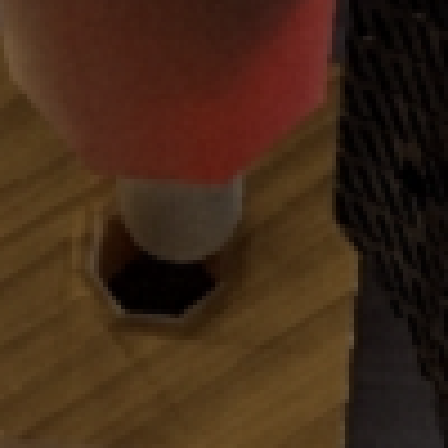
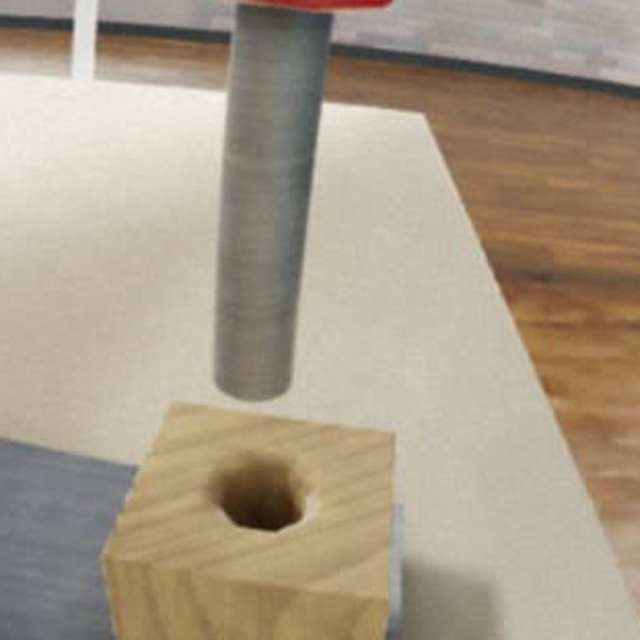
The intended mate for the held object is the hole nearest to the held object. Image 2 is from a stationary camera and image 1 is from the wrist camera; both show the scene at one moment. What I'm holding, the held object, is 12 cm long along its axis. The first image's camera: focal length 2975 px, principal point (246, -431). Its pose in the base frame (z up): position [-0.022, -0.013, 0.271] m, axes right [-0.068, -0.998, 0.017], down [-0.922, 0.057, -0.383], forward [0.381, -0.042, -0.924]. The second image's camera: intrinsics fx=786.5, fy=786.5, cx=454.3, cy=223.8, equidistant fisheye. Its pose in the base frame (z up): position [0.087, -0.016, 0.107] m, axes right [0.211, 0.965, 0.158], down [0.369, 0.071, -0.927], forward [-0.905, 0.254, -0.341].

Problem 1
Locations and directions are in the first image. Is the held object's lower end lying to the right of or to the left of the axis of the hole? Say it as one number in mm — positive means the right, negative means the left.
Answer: 2
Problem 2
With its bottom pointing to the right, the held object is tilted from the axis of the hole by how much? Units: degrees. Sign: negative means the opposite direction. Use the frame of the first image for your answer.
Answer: 0.6
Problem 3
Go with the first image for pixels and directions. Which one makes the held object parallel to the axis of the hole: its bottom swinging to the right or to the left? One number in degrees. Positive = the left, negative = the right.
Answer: 0.6
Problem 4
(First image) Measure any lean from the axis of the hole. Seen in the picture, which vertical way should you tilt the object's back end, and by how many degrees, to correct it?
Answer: Down, 3.7°
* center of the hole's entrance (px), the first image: (158, 242)
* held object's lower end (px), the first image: (181, 203)
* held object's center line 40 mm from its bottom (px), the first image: (173, 31)
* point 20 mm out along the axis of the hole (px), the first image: (155, 191)
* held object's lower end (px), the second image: (252, 381)
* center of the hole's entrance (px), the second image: (263, 488)
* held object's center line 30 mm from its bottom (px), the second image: (273, 103)
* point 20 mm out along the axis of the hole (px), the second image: (271, 340)
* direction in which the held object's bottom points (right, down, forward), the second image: [-0.18, 0.90, 0.40]
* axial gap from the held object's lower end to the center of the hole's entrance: 15 mm
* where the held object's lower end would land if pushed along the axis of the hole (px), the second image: (248, 488)
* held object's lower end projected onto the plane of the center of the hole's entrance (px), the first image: (182, 240)
